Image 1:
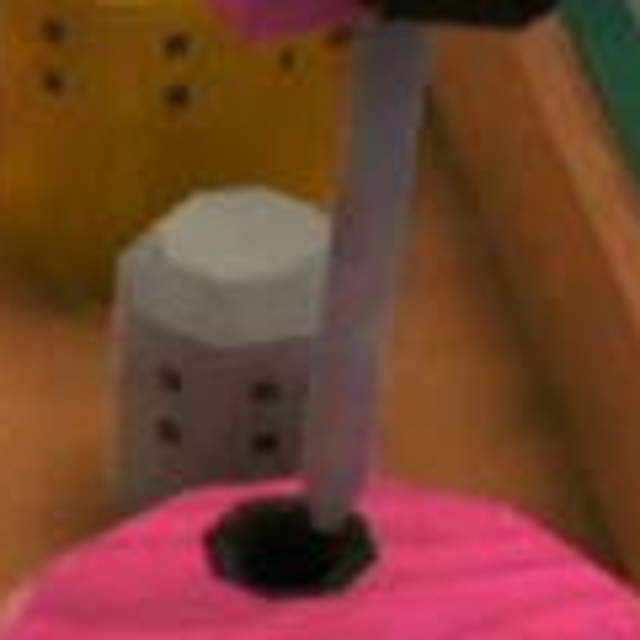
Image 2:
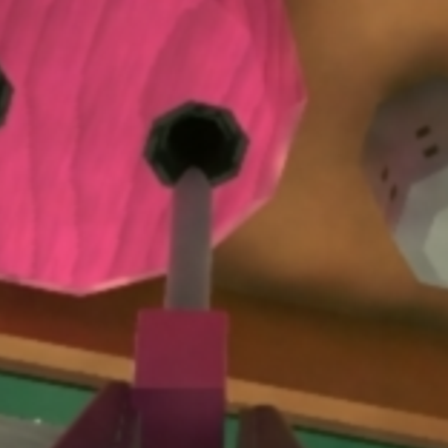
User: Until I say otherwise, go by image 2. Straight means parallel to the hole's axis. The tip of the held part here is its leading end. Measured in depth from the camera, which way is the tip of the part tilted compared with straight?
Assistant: Toward the camera
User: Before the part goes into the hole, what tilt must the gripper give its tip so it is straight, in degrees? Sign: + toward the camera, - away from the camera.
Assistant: -2.4°
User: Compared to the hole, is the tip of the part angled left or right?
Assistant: Right.
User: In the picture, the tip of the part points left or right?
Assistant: right
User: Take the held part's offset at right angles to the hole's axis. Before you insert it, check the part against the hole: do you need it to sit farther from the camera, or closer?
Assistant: Closer
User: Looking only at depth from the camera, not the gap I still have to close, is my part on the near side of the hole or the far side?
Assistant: It's on the far side.
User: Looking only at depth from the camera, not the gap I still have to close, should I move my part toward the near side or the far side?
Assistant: Toward the near side.
